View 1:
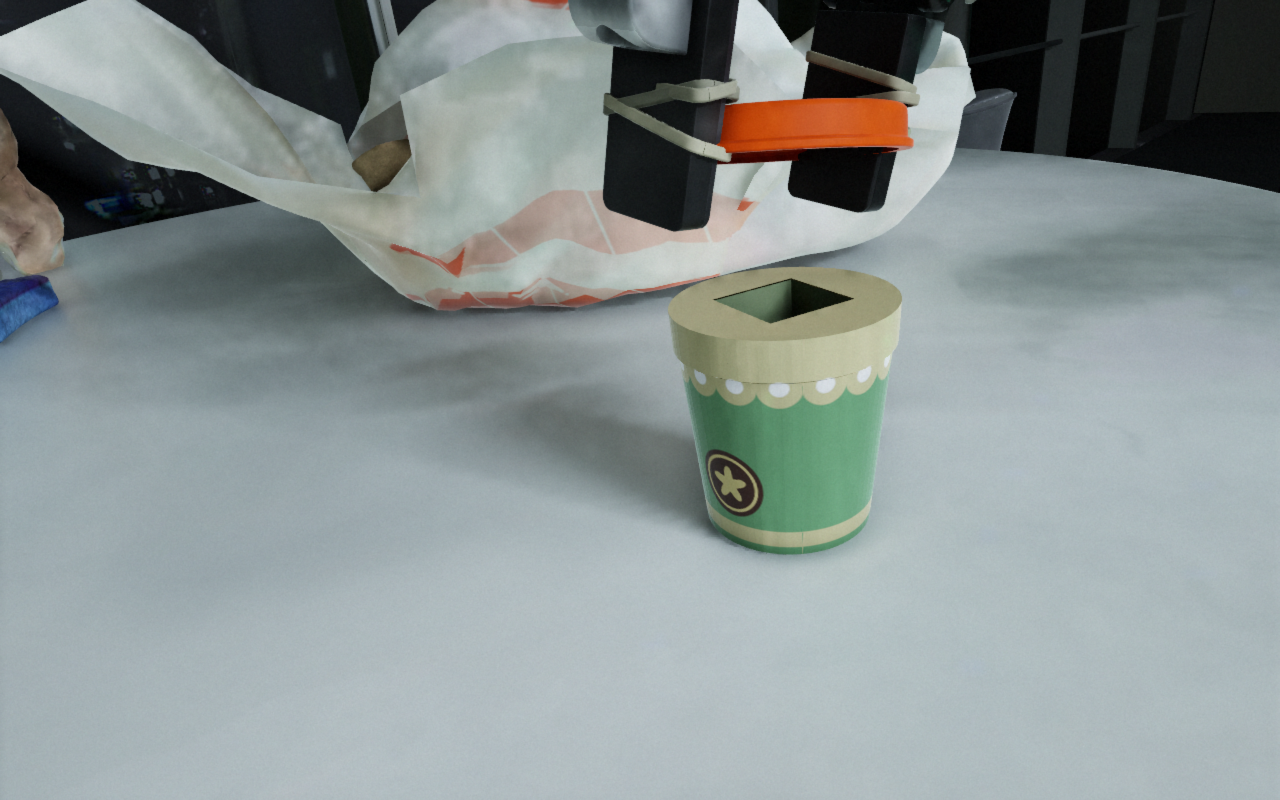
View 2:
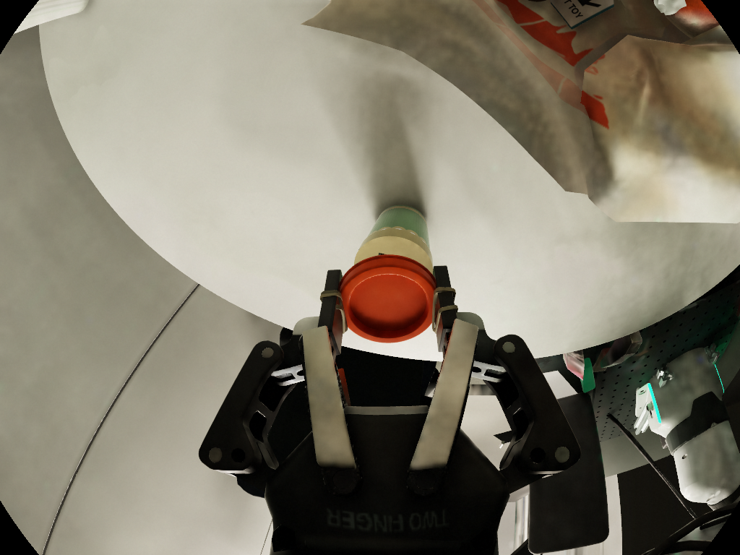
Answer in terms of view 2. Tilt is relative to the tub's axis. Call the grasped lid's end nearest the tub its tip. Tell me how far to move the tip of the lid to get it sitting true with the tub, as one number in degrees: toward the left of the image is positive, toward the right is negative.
-7.7°

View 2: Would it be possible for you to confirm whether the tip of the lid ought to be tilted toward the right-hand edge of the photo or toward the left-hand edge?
It ought to be tilted toward the right-hand edge.

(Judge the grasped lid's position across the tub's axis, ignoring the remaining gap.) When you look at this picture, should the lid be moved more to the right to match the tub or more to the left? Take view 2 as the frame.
left

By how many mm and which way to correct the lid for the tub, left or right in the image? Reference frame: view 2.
0.8 mm left

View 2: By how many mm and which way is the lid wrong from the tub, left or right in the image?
0.8 mm right

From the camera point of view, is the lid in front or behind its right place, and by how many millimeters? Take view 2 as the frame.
In front, 3.2 mm

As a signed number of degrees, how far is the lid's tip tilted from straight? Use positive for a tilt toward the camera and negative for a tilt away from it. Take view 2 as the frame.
-7.4°
